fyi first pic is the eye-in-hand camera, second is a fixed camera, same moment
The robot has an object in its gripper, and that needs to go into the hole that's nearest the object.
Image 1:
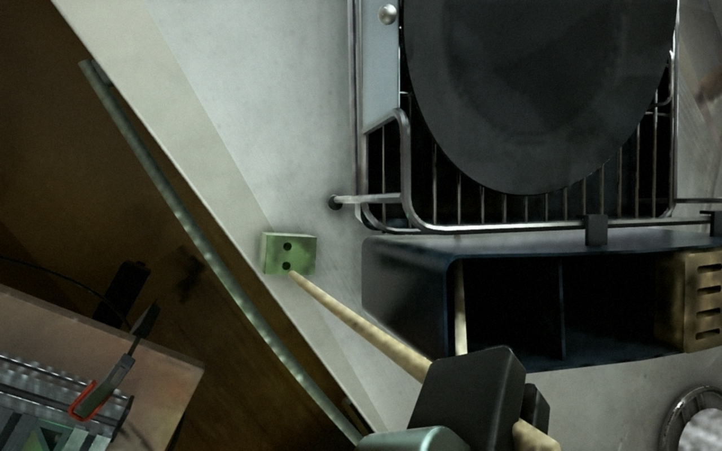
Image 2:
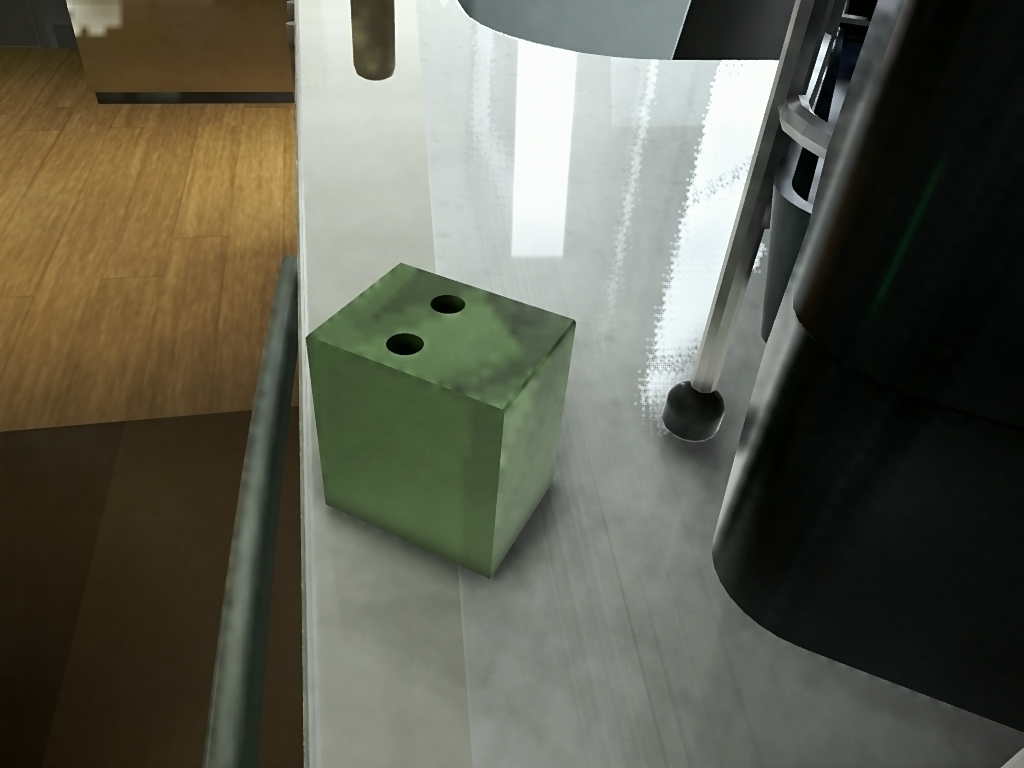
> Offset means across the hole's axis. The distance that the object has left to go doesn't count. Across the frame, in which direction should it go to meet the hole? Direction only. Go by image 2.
right

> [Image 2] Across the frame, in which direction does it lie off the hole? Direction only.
left

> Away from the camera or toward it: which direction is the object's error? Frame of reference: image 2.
Away from the camera.
